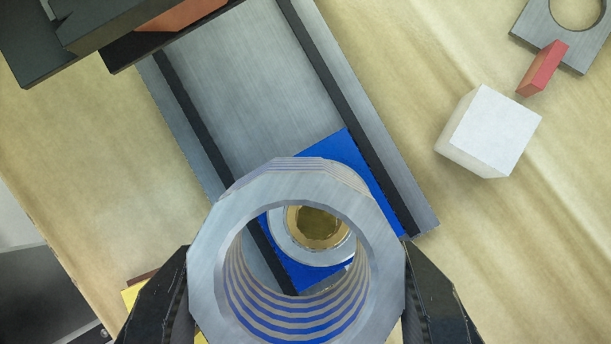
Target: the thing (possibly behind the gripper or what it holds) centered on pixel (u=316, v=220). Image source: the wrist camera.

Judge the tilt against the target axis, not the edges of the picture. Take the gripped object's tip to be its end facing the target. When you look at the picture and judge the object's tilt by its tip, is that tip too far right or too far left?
The tip is too far left.
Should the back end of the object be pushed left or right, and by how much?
Left, 2°
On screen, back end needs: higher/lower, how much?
Higher, 7°
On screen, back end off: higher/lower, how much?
Lower, 7°
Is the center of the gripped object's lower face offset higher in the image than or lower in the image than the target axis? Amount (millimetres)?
Lower, 5 mm
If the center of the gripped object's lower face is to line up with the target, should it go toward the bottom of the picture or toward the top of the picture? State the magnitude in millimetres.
Up, 5 mm
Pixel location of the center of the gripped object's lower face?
(299, 239)
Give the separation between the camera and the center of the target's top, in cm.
18.4 cm
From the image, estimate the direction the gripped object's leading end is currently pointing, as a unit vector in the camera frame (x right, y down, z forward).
[0.00, -0.09, 1.00]
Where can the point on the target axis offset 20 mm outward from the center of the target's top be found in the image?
(315, 224)
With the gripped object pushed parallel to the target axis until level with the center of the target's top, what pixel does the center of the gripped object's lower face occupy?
(299, 237)
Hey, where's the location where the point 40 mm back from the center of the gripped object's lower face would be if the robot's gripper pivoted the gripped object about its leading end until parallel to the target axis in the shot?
(290, 253)
